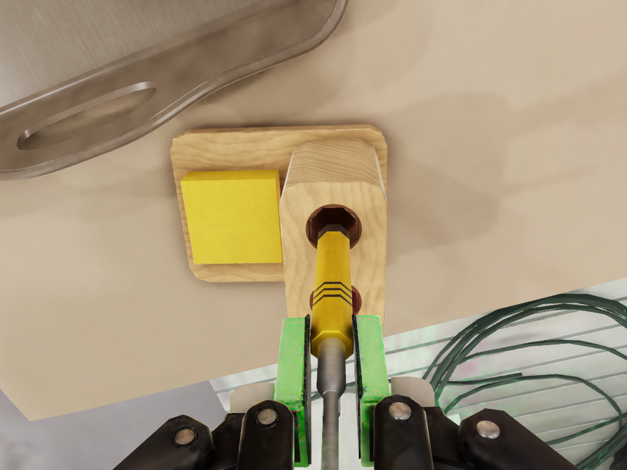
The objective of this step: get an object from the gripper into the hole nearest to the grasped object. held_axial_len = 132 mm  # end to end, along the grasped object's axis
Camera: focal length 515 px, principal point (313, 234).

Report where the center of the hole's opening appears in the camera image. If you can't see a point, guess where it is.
(333, 229)
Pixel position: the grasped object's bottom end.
(333, 237)
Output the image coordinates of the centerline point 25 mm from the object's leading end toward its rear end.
(333, 265)
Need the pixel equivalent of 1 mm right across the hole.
2.3
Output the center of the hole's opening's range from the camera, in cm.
22.3 cm
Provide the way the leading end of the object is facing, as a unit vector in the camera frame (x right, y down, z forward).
[0.04, -0.44, 0.90]
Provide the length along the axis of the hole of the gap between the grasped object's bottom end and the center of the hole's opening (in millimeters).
4.0
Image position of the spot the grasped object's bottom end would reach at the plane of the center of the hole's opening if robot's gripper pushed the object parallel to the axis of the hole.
(334, 232)
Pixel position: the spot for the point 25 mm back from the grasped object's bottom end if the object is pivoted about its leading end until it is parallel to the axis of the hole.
(333, 266)
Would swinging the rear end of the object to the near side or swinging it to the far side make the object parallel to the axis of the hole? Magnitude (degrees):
1 degree to the far side
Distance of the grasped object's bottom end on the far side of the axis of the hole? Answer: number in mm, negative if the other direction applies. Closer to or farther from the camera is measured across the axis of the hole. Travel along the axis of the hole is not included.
1.5
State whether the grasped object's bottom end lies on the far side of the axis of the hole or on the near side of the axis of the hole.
Far side
